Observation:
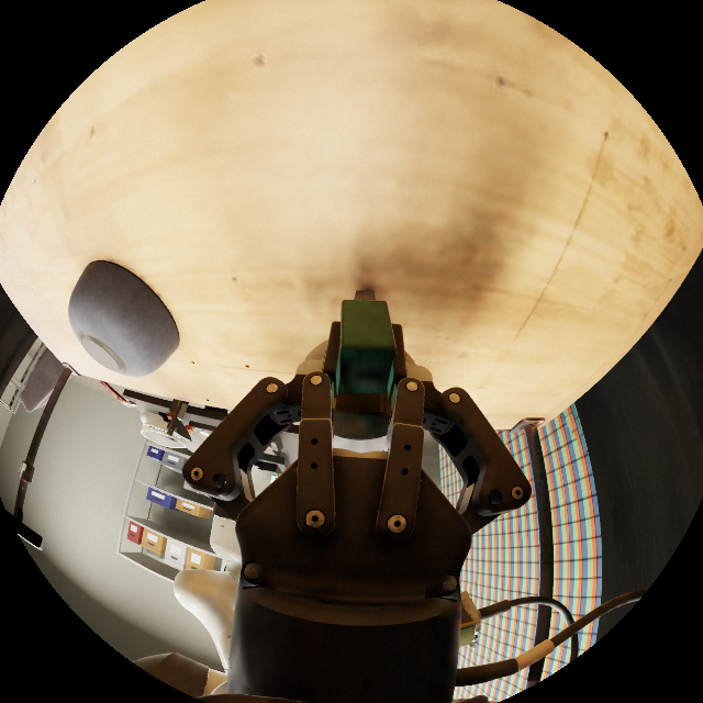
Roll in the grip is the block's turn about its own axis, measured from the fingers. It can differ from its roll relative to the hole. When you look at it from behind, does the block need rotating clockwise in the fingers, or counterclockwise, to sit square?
clockwise

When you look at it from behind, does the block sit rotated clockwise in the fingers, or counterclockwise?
counterclockwise

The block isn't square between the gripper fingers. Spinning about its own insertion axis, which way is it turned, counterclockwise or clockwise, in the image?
counterclockwise

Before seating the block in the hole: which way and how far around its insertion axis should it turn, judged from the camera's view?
clockwise 5.0°

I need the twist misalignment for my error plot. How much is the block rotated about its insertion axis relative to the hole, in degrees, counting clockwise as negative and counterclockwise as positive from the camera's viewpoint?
5.0°

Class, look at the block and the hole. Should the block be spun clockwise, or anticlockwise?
clockwise

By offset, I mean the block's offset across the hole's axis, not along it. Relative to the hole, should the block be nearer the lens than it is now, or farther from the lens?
Nearer

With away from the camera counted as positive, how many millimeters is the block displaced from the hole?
6.1 mm

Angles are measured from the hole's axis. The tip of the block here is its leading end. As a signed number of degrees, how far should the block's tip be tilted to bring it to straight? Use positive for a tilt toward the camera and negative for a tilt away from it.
-5.5°

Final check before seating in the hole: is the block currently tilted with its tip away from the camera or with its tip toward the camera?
It is tilted with its tip 5.5° toward the camera.
